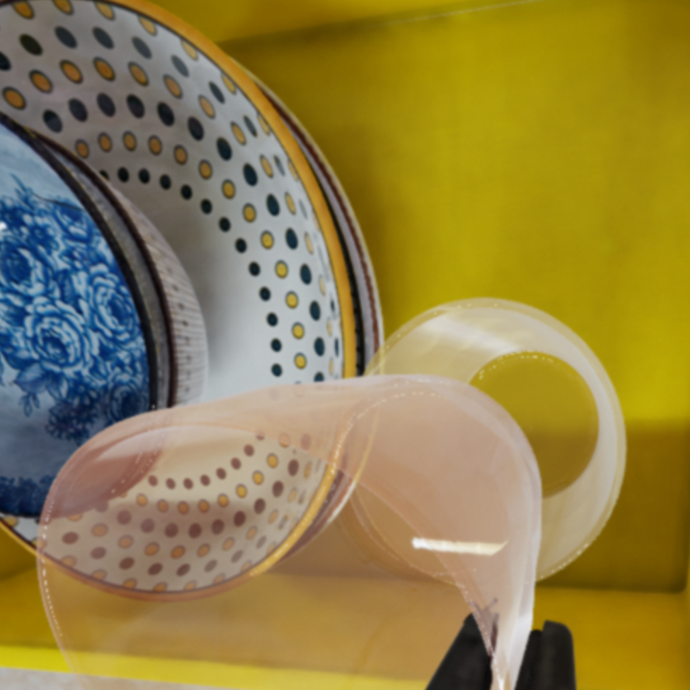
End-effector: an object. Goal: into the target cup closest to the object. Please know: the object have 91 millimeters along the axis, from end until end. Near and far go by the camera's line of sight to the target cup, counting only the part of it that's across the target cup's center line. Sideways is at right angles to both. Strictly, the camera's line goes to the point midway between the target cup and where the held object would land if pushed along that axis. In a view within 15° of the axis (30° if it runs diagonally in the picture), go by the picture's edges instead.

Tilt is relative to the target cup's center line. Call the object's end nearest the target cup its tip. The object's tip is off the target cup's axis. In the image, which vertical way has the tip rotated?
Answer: Up
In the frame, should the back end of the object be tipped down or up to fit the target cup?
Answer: up
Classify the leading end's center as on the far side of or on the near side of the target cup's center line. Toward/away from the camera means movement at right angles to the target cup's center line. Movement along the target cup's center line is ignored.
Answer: far side
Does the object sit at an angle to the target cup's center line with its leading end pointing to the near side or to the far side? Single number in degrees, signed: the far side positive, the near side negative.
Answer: -6.1
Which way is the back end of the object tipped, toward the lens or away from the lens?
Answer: Away from the lens
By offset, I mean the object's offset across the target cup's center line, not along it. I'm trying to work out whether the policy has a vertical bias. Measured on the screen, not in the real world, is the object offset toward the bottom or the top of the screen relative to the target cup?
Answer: Bottom
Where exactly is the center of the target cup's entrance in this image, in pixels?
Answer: (479, 456)
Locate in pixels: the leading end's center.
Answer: (433, 489)
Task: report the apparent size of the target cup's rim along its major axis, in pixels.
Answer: 279 px
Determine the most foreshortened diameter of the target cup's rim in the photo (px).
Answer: 261 px
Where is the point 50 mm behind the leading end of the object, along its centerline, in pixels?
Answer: (360, 565)
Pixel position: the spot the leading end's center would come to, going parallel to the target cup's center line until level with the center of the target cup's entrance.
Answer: (448, 480)
